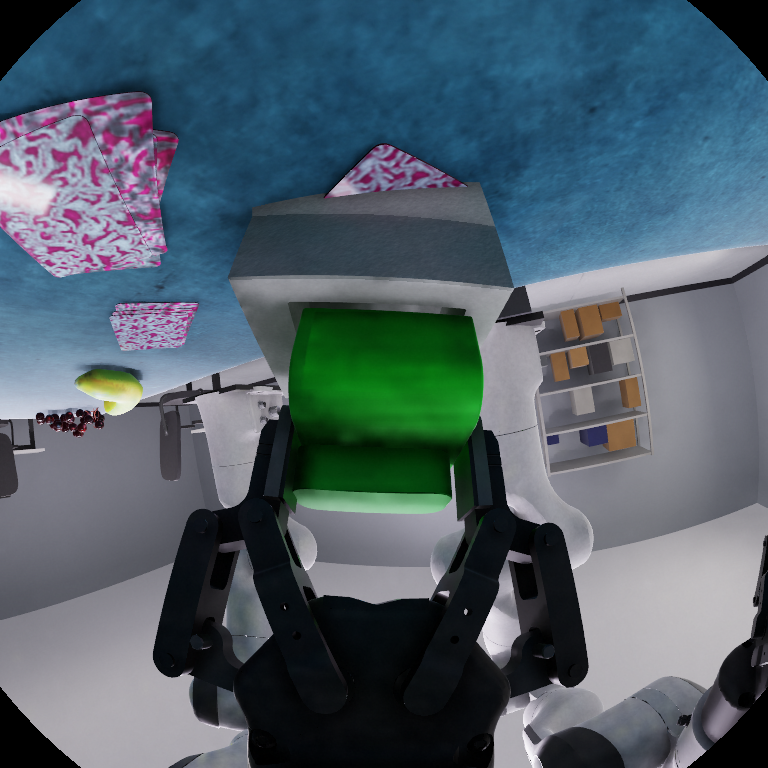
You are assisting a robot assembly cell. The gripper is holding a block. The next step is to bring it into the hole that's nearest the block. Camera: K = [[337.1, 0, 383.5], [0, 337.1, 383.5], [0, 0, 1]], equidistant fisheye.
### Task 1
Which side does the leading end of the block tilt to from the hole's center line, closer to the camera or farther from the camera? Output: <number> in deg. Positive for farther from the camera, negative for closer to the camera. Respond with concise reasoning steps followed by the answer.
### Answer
If it were straight, the block would be seen about 62° from end-on
It's seen about 51° from end-on
Its tail end leans 62 - 51 = 11° closer to the camera, so its leading end points farther from the camera
So: 11
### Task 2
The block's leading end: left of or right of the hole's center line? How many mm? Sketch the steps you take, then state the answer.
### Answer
Leading end at [384, 366], hole at [374, 351]
Gap along the axis ≈ 7.4 mm
Pushed straight in, it lands at [384, 351]
Its miss has a component of 9.9 px right
Scale that way ≈ 2.32 px/mm
Offset = 9.9 / 2.32 = 4.3 mm
So: Right, 4.3 mm
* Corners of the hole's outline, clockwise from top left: [287, 301], [466, 308], [432, 385], [310, 381]
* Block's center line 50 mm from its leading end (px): [381, 480]
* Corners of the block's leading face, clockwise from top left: [302, 307], [473, 315], [441, 408], [319, 403]
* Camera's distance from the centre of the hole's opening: 14.5 cm
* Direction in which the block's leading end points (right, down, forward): [0.02, -0.81, 0.59]
